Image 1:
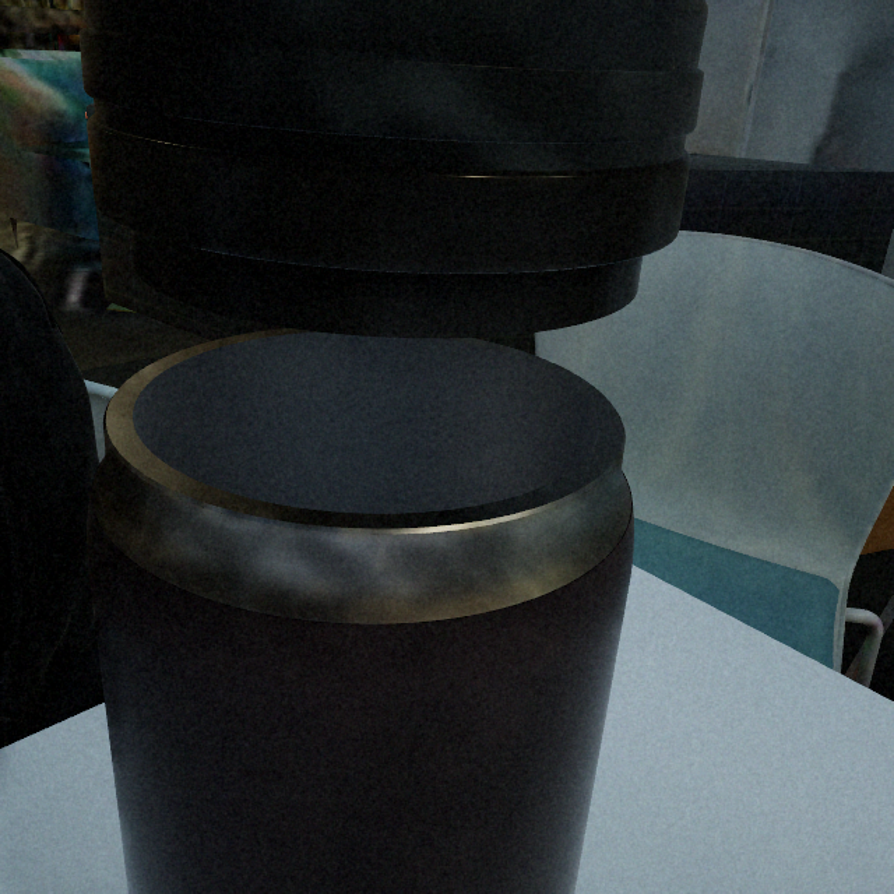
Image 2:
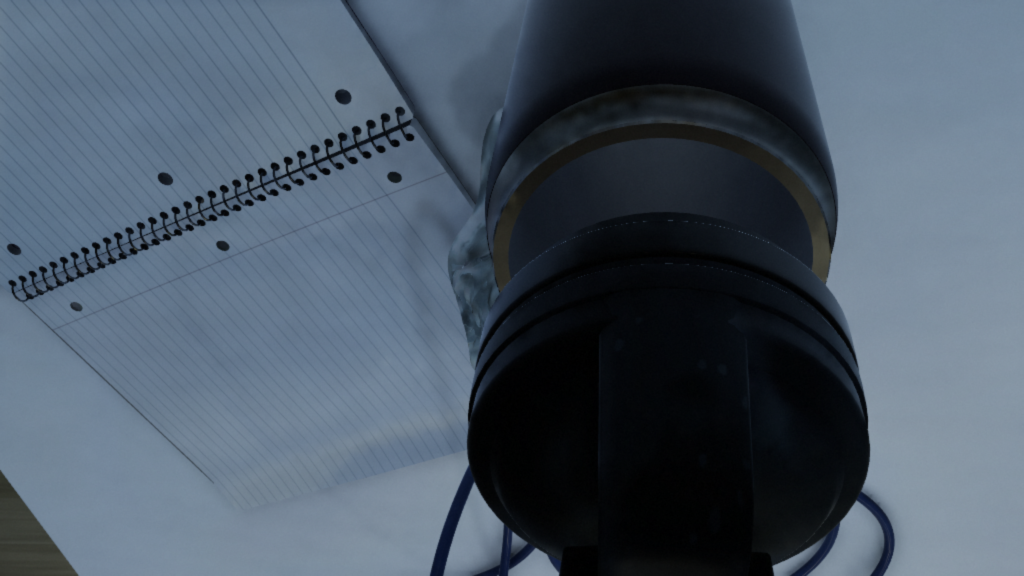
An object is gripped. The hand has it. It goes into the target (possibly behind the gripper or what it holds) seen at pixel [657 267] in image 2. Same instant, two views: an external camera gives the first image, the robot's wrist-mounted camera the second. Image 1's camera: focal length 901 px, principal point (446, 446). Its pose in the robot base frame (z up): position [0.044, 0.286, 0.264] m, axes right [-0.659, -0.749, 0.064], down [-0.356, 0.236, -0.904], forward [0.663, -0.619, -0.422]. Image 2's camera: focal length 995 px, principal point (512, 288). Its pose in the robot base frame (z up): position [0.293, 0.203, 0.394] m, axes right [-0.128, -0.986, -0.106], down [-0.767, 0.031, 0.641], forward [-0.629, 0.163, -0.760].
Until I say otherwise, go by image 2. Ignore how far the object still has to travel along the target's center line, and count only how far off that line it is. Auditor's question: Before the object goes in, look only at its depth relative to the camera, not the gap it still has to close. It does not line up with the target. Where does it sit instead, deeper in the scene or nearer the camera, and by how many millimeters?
Deeper in the scene, 2.9 mm
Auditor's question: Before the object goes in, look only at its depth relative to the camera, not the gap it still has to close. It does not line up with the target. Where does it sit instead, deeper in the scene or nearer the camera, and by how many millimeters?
Deeper in the scene, 2.9 mm
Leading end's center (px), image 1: (391, 261)
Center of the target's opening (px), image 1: (371, 402)
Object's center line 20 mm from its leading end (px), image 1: (396, 112)
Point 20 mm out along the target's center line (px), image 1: (375, 274)
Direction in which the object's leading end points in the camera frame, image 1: [-0.06, 0.91, 0.42]
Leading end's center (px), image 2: (661, 342)
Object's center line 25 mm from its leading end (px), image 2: (662, 428)
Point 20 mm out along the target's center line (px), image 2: (658, 324)
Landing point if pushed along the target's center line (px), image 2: (660, 276)
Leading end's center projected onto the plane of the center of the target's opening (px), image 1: (385, 407)
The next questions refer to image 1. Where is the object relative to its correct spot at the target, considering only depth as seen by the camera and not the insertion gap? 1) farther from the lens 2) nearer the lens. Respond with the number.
2
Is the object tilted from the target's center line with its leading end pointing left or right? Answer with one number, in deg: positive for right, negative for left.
0
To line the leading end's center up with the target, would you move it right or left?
Left
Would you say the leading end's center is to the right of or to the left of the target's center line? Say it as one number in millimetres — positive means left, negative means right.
-2.2
